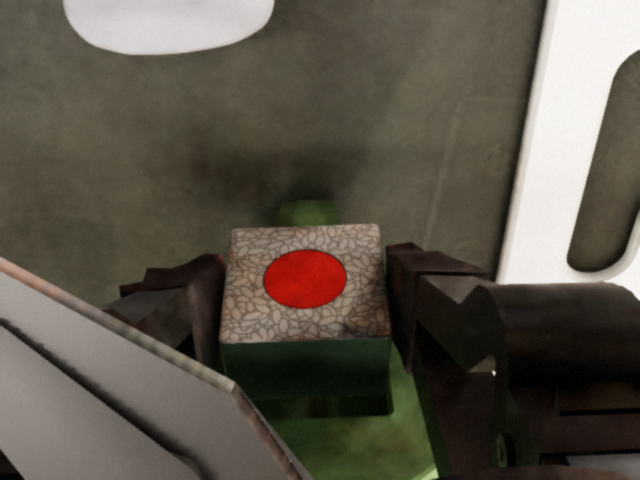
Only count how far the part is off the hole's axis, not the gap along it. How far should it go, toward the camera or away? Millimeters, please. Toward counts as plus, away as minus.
+4.3 mm

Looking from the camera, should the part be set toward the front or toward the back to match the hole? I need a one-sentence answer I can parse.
It should be set toward the front.

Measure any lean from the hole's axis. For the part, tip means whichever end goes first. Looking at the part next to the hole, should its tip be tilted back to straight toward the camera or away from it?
Its tip should be tilted back toward the camera.

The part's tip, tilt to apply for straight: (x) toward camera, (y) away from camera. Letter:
x

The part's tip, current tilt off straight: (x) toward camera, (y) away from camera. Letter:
y
